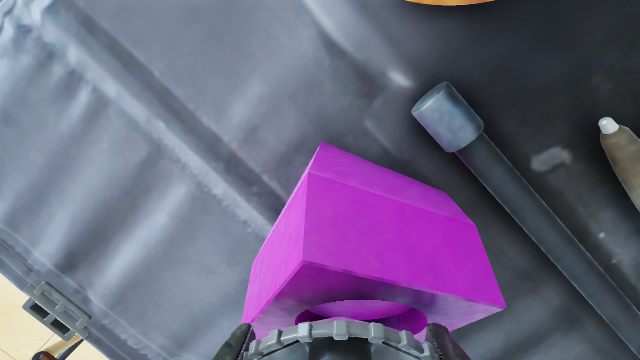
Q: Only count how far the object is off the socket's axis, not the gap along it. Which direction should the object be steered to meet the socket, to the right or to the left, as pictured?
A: It should be steered to the right.
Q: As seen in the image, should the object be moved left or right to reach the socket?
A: Right
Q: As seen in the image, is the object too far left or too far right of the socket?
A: Too far left
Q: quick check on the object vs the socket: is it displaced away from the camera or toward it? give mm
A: toward the camera, 9.5 mm
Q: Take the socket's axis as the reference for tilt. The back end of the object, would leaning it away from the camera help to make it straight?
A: Yes
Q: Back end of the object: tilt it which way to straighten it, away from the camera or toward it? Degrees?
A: Away from the camera, 8.3°
